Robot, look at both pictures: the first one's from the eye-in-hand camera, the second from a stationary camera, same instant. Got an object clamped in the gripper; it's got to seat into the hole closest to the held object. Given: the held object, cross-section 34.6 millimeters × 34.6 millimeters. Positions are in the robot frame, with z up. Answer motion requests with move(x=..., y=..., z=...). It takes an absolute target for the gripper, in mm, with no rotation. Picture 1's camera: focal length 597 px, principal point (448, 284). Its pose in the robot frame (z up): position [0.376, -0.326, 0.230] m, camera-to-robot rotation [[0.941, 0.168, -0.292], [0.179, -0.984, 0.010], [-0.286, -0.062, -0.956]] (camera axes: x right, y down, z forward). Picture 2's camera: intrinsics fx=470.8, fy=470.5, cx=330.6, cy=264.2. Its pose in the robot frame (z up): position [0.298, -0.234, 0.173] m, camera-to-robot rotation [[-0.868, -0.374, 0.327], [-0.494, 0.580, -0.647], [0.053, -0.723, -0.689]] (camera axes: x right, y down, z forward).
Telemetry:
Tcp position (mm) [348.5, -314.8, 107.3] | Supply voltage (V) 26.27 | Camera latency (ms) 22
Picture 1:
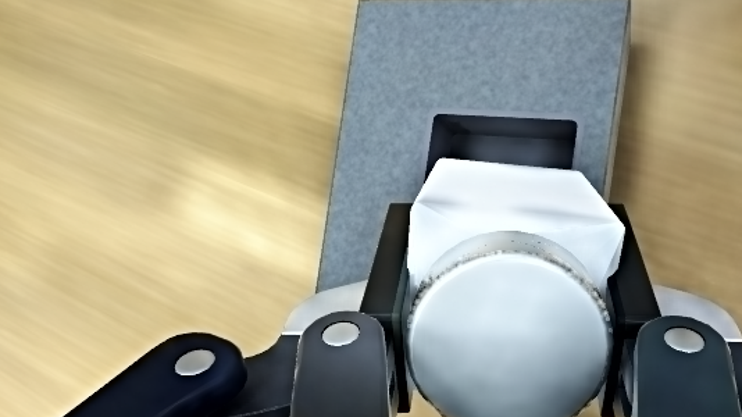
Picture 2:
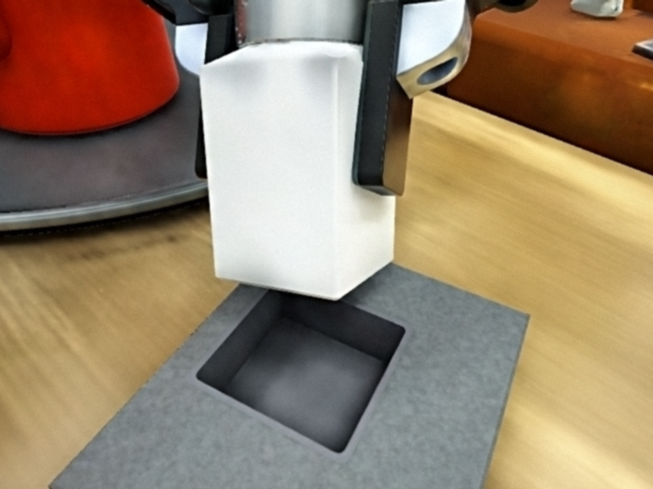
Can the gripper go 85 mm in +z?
move(x=348.5, y=-314.8, z=192.3)

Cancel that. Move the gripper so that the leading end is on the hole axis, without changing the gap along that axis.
move(x=340.7, y=-301.5, z=107.3)
